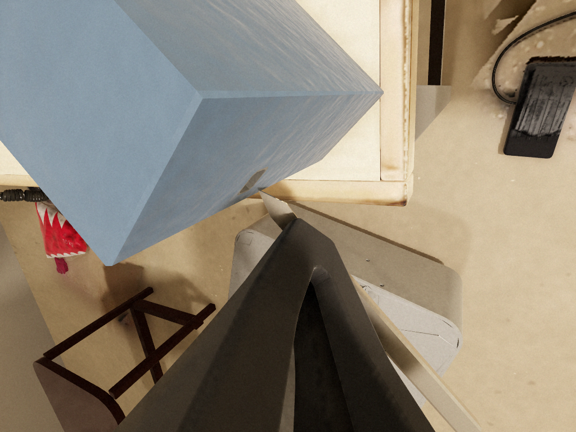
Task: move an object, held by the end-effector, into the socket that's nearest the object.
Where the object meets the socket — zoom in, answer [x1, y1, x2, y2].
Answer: [220, 140, 320, 240]
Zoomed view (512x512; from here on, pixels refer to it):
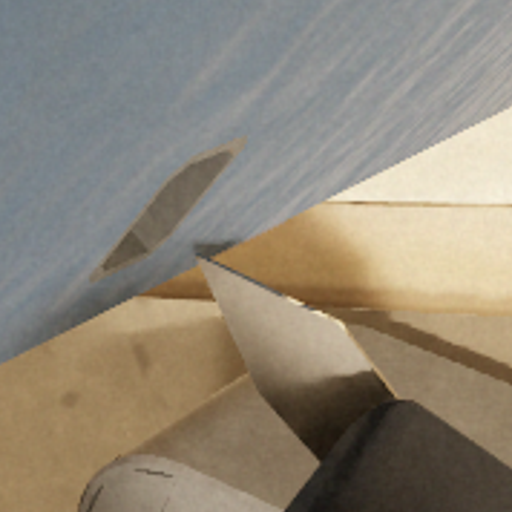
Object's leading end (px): (197, 252)
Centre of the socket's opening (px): (168, 210)
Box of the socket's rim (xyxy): [92, 143, 243, 277]
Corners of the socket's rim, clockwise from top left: (178, 169), (243, 143), (159, 245), (92, 277)
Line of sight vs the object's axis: 88.4 degrees
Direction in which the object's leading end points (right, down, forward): [-0.66, -0.75, -0.10]
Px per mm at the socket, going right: 20.2
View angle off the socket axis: 76.9 degrees
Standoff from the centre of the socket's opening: 0.0010 m
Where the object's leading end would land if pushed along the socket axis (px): (185, 239)
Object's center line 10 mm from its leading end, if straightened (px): (320, 388)

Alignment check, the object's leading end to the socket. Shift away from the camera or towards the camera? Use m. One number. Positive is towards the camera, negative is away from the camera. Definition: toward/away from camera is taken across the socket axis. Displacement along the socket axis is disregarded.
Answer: 0.0079

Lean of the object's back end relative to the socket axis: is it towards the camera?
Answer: No

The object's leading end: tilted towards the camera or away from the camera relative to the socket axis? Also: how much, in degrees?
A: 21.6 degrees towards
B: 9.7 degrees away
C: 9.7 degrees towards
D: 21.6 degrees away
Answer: C

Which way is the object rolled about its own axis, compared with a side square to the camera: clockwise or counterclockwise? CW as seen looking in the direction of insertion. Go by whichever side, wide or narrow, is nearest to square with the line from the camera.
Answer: Counterclockwise

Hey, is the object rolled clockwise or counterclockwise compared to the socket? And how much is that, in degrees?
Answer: Clockwise, 19.1 degrees

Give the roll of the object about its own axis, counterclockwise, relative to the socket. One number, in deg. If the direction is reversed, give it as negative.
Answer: -19.1
